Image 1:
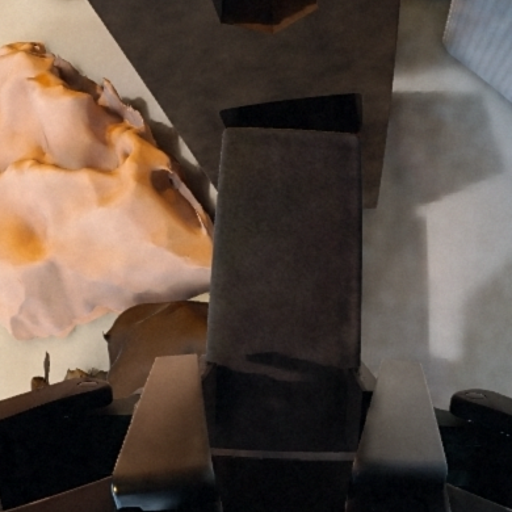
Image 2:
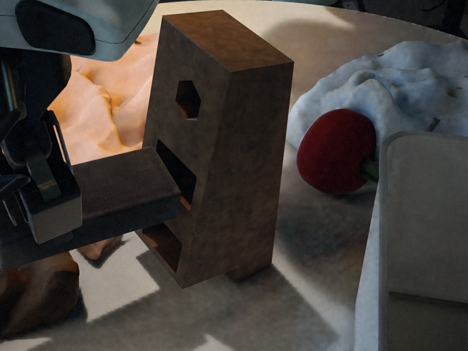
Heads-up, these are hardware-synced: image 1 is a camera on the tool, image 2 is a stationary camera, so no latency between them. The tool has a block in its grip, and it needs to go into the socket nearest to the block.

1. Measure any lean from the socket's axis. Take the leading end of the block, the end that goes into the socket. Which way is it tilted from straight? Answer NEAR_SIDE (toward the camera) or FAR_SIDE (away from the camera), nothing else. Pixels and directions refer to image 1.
NEAR_SIDE
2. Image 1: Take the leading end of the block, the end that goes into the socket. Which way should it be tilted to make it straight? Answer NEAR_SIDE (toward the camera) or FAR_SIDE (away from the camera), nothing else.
FAR_SIDE
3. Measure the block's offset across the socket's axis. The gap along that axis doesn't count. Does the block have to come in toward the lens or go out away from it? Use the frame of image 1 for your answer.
in
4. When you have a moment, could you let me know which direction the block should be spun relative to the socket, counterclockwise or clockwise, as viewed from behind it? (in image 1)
Counterclockwise
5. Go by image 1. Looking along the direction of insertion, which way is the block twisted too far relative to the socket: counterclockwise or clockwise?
clockwise
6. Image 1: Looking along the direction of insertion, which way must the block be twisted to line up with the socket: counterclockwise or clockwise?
counterclockwise
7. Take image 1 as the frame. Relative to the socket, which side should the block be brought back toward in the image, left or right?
Right
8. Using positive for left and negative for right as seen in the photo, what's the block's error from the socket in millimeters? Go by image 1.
+2 mm
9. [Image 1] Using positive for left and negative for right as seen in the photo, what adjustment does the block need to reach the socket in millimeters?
-2 mm
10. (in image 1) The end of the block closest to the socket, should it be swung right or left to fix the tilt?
It should be swung left.
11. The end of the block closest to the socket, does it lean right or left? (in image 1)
It leans right.
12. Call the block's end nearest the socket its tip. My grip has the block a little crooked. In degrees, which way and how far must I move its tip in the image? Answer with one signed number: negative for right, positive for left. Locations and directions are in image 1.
5°
